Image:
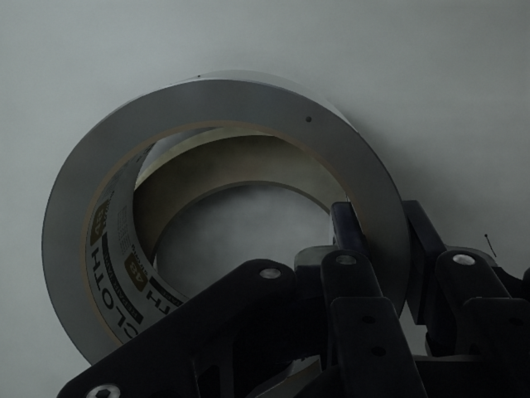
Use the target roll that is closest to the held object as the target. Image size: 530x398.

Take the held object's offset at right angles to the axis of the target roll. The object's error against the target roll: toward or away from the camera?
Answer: Toward
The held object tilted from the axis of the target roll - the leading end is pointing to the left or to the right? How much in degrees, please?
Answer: right, 8°
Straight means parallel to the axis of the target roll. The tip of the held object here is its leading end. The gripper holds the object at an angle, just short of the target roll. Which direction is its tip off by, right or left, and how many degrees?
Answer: Right, 8 degrees
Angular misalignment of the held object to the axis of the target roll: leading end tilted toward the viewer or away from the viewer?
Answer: away
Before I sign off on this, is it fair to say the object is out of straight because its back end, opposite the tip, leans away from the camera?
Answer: No
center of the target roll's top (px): (253, 281)
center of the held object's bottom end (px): (239, 214)
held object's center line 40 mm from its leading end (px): (228, 255)
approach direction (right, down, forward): [-0.12, -0.29, 0.95]
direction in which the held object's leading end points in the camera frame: [0.03, -0.27, 0.96]
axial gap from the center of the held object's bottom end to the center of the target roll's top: 8 mm
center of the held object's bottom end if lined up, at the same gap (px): (255, 290)
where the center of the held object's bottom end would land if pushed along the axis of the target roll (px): (237, 207)
